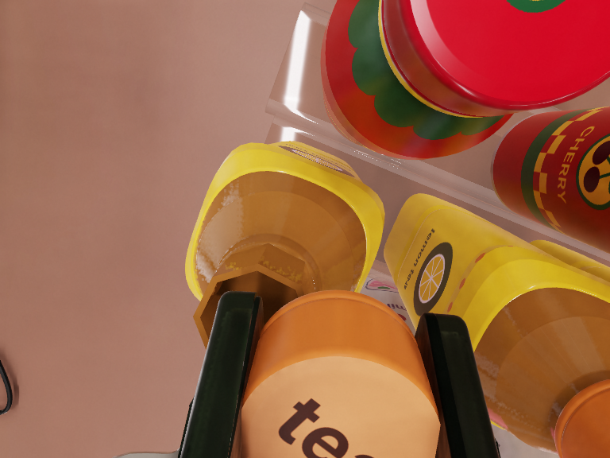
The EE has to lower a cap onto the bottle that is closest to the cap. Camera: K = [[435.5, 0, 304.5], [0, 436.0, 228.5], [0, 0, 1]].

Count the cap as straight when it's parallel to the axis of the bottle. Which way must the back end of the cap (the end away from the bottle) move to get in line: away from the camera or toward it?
Toward it

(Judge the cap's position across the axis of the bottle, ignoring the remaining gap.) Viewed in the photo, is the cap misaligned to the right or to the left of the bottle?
Right

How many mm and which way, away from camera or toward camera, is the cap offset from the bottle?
1.1 mm away from the camera.

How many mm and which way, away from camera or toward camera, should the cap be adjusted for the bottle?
1.1 mm toward the camera.
